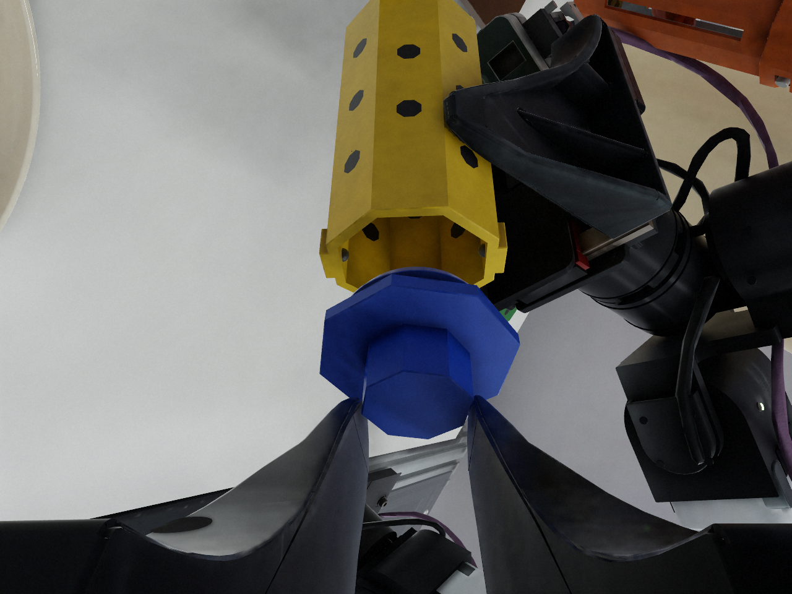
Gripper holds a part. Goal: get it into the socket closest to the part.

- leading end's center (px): [416, 317]
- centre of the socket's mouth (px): [413, 264]
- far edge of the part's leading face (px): [416, 362]
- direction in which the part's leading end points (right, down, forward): [0.03, -0.67, 0.74]
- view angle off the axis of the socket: 54°
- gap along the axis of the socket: 18 mm
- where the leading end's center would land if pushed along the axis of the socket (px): [415, 262]
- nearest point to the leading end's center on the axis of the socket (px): [413, 318]

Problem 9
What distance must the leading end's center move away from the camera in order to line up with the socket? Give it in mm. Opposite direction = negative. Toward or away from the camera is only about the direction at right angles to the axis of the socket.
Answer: 1

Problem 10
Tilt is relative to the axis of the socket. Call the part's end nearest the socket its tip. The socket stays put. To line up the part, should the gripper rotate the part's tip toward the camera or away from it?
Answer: Rotate the tip 15° toward the camera.

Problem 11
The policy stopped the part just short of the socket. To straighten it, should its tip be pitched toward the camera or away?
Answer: Its tip should be pitched toward the camera.

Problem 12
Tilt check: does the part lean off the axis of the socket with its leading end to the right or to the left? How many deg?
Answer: right, 1°
